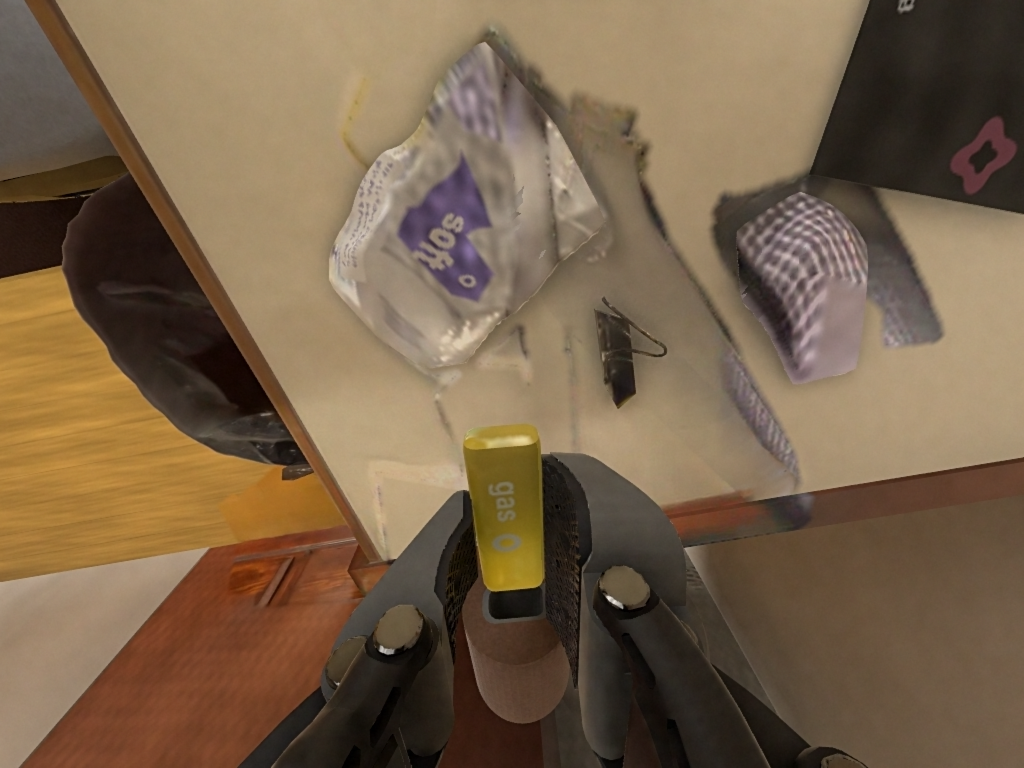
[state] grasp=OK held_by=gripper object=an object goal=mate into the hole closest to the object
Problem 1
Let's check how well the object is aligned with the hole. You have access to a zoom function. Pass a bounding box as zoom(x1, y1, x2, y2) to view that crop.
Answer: zoom(340, 360, 740, 760)
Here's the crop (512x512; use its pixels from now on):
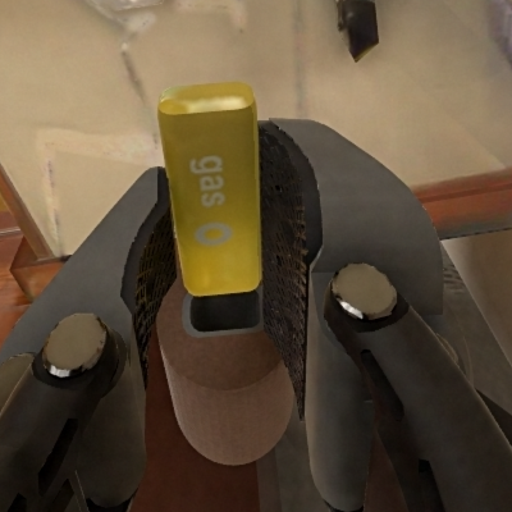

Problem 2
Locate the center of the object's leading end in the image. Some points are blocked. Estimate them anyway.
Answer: (222, 277)

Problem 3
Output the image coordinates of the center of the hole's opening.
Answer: (225, 308)

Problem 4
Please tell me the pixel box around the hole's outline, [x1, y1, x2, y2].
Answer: [189, 287, 261, 331]

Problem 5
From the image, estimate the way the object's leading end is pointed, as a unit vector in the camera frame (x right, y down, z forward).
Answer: [0.06, 0.89, 0.44]

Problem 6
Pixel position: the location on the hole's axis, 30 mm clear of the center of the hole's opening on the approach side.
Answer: (219, 245)

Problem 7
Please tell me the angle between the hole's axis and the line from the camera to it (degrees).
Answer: 30°

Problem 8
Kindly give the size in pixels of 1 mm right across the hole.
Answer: 3.2

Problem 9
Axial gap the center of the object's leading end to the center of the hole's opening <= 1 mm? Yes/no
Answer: No

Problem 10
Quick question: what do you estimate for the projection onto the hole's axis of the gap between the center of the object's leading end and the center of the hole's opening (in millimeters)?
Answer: 26 mm

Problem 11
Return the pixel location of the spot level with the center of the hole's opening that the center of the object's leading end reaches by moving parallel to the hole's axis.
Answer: (227, 330)

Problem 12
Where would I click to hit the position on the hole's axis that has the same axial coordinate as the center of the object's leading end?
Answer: (220, 255)

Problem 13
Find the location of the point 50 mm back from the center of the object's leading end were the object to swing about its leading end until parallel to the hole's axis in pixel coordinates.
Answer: (209, 136)

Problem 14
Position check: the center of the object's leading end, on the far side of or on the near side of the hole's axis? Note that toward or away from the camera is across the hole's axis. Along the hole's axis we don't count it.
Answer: Near side

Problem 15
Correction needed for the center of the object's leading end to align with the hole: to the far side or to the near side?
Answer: Far side

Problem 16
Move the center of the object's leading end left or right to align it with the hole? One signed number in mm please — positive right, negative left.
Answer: 0

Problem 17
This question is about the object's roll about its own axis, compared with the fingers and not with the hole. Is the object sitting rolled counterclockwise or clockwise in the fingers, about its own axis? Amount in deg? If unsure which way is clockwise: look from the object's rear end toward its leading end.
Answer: 0°
